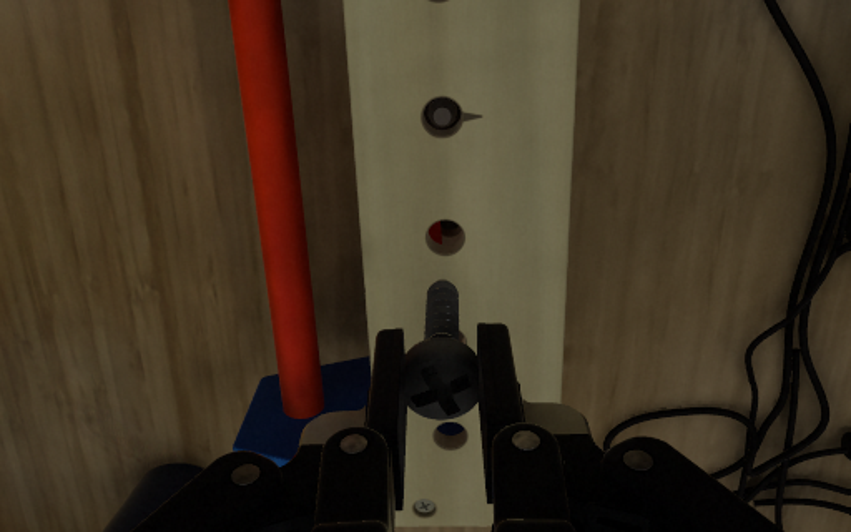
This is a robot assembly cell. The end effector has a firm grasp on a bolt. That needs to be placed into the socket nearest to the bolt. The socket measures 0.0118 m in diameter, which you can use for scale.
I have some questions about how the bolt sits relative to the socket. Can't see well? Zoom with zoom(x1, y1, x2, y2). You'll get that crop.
zoom(360, 170, 530, 340)
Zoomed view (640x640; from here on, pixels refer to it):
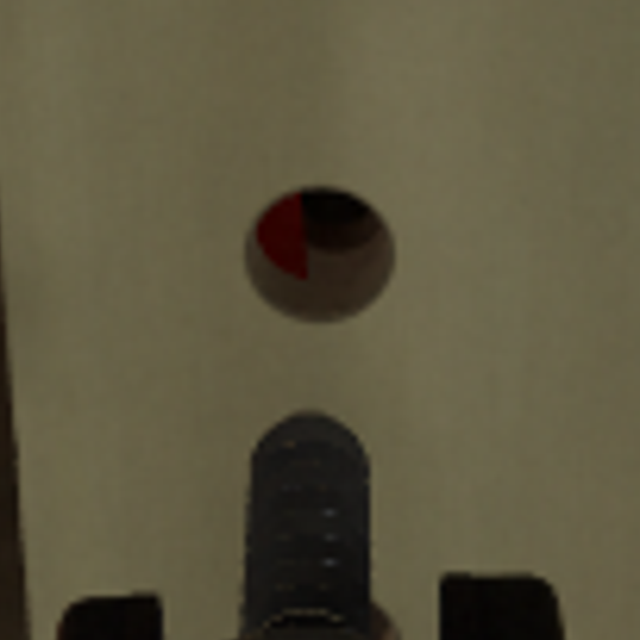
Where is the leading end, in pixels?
x=310, y=440
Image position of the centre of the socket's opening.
x=319, y=255
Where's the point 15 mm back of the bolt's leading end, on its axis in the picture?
x=308, y=539
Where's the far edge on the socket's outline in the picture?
x=318, y=318
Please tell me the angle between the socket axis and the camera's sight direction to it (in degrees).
23 deg
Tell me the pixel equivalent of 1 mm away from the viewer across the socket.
10.4
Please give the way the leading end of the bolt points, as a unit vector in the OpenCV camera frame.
[0.03, -0.46, 0.89]
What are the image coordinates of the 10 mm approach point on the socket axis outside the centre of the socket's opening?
x=318, y=300
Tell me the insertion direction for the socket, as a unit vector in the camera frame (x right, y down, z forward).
[0.03, -0.42, 0.91]
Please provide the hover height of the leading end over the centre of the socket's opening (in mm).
33.9 mm
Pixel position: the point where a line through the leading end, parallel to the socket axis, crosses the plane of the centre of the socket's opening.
x=314, y=271
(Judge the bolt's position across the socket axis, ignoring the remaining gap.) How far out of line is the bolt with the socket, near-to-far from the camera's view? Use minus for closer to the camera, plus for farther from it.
+1.5 mm
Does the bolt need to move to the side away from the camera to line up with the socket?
No
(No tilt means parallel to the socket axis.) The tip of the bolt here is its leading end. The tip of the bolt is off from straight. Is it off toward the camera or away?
toward
